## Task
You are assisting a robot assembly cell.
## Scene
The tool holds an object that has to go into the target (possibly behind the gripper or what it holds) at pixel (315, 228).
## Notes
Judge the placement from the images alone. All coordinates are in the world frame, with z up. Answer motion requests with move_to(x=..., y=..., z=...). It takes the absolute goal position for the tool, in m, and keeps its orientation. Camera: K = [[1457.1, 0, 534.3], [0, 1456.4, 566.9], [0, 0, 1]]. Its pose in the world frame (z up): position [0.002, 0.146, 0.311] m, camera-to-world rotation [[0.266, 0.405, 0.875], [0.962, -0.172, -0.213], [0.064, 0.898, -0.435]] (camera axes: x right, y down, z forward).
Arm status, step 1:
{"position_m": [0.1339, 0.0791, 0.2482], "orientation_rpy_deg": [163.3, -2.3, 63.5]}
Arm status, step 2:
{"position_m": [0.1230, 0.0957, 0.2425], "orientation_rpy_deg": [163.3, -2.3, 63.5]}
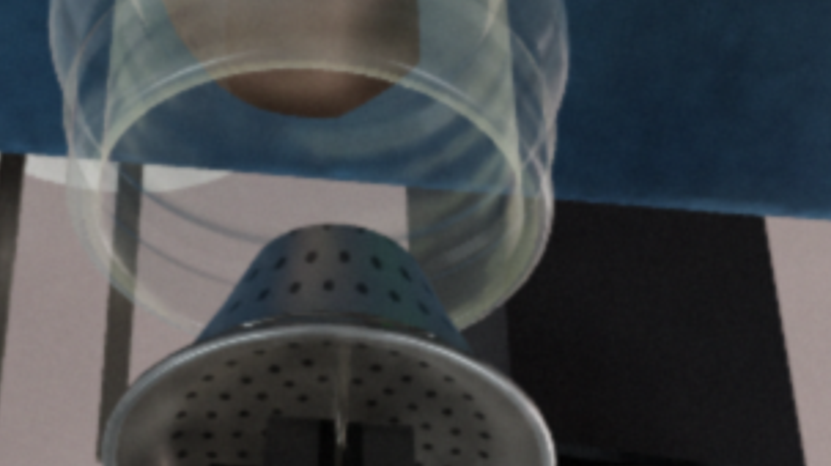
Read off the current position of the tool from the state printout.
[0.1230, 0.0957, 0.2425]
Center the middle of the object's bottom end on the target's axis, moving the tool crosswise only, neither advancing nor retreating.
move_to(x=0.1218, y=0.0935, z=0.2425)
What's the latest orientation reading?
[163.3, -2.3, 63.5]
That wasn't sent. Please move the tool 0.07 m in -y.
move_to(x=0.1230, y=0.0257, z=0.2425)
